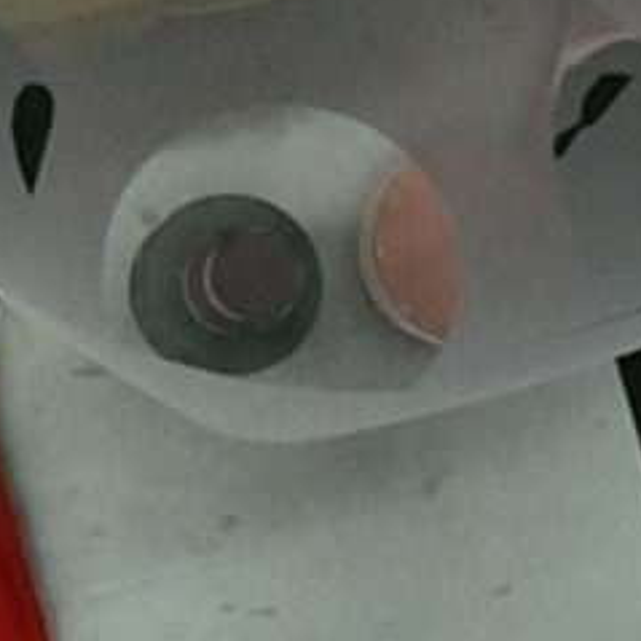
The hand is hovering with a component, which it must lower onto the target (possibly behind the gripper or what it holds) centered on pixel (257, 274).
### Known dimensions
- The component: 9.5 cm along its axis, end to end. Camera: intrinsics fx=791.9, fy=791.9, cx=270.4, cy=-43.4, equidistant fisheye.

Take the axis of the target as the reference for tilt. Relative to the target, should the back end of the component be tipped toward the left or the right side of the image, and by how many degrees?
Toward the right side, 7 degrees
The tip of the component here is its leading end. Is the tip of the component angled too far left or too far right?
Too far right
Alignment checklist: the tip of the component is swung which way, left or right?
right
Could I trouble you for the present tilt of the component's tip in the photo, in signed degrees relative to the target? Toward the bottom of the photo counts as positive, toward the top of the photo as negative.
+10°
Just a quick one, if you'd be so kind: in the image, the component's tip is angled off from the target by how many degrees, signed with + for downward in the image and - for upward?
+10°
